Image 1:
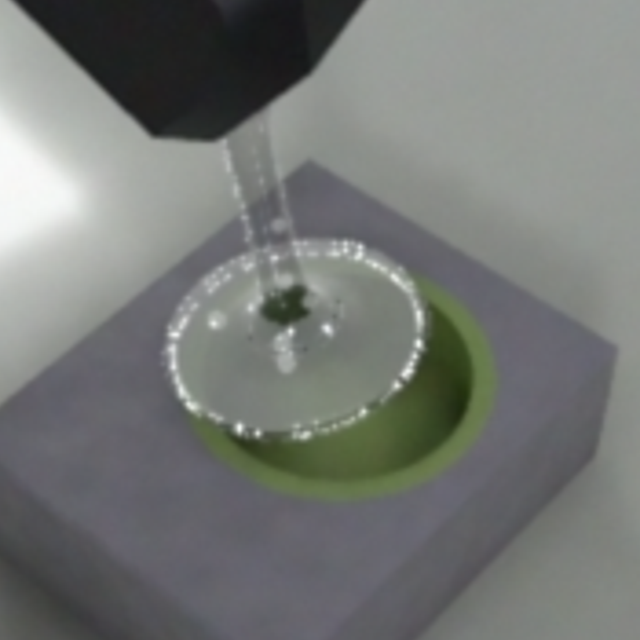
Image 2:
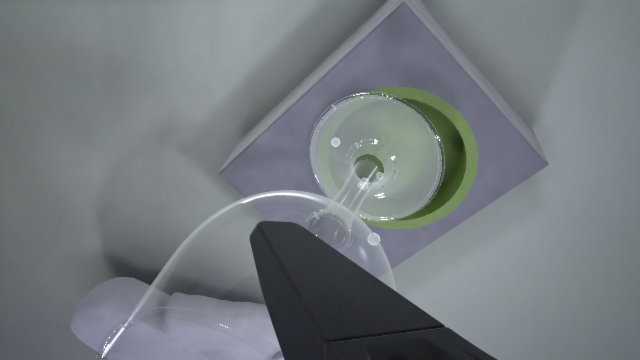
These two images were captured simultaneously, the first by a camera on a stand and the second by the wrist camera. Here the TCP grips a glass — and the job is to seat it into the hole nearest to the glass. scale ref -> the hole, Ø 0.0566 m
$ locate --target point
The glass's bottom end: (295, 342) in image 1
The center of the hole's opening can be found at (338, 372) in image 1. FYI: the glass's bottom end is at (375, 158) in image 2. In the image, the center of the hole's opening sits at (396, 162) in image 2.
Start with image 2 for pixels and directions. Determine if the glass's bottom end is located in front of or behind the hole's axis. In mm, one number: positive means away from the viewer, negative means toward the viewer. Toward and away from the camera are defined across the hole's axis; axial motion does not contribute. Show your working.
Image 2: leading end at (375, 158), hole at (396, 162)
Image 1: leading end at (295, 342), hole at (338, 372)
Let g be the gap along the axis, d the offset away from image 2's camera, and s the offset to the right in image 2
s ≈ -8.8 mm
In image 2 it looks -0.9 mm out along the axis: 0.45 g + 0.89 d + 0.04 s = -0.9
In image 1 it looks 6.0 mm out along the axis: 0.65 g - 0.76 d + 0.03 s = 6.0
Solving: g = 5.6 mm, d = -3.4 mm
So: -3.4
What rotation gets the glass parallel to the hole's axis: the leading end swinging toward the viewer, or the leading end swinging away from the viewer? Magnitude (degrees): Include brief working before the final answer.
Leading end at (375, 158)
50 mm back along its center line: (341, 212)
If it were straight, that would be at (364, 225)
The difference has a component of 8.9 px toward the viewer
At about 2.58 px/mm, that's 8.9 / 2.58 = 3.4 mm
Its tail end leans asin(3.4 / 50) = 4° that way, so its leading end points away from the viewer
So: 4 degrees toward
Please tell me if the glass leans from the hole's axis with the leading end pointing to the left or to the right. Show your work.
Leading end at (375, 158)
50 mm back along its center line: (341, 212)
If it were straight, that would be at (364, 225)
The difference has a component of 24.0 px to the left
At about 3.06 px/mm, that's 24.0 / 3.06 = 7.8 mm
Its tail end leans asin(7.8 / 50) = 9° that way, so its leading end points to the right
So: Right
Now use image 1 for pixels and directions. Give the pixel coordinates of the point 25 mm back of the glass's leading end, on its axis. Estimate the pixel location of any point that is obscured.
(275, 253)
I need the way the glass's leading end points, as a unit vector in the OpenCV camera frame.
[0.14, 0.63, 0.76]
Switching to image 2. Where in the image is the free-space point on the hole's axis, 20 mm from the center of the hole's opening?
(394, 185)
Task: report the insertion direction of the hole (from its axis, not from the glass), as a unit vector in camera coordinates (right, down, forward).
[0.16, -0.47, 0.87]
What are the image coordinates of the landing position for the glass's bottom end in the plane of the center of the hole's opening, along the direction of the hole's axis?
(375, 152)
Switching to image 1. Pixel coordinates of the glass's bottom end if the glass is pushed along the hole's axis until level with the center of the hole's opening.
(296, 360)
